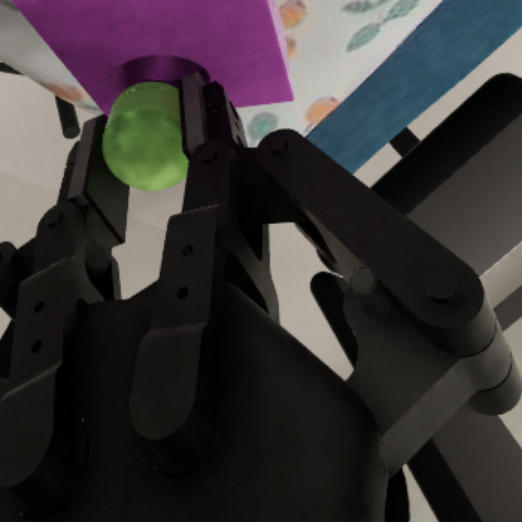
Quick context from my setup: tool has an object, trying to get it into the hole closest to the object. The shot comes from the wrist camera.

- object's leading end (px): [153, 122]
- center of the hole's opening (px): [161, 81]
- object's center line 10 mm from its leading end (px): [151, 138]
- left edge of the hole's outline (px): [113, 79]
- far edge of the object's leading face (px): [150, 162]
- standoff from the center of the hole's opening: 1.33 cm
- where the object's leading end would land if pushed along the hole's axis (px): [155, 87]
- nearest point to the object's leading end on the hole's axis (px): [160, 116]
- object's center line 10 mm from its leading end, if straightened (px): [152, 151]
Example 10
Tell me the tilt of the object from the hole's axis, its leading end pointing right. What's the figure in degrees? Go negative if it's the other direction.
4
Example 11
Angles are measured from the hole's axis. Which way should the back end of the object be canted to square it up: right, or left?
It should be canted right.
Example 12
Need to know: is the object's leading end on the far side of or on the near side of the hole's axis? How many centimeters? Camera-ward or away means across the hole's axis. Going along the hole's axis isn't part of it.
0.43 cm to the far side
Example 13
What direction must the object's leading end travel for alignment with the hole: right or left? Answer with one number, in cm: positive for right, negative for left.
0.23
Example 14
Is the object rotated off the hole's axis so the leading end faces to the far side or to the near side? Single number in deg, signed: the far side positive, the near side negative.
34
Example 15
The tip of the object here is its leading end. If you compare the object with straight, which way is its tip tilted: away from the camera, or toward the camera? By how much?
Away from the camera, 34 degrees
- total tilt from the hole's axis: 35°
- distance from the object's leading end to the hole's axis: 0.49 cm
